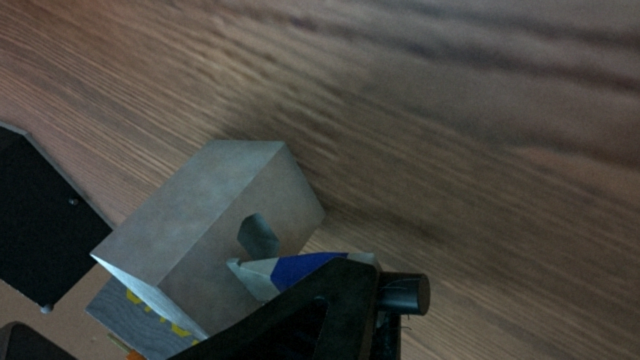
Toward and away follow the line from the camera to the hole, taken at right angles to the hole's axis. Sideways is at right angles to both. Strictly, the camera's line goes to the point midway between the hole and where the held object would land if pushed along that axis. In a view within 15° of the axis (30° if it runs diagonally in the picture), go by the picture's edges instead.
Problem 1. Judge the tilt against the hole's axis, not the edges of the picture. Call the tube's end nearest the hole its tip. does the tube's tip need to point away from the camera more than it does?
yes
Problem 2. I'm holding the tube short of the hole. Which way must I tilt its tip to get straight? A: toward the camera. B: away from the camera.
B
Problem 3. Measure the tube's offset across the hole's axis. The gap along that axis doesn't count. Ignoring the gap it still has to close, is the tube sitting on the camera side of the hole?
Yes
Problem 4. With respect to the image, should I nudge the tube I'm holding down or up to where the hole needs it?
up
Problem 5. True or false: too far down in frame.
True
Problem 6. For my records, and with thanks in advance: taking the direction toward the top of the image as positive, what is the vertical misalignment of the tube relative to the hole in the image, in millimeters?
-14.6 mm
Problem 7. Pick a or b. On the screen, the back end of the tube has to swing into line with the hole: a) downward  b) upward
a
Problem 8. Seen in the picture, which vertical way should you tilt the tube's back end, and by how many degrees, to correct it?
Down, 11°
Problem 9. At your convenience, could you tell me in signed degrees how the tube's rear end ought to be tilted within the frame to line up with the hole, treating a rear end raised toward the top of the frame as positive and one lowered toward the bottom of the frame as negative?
-11°
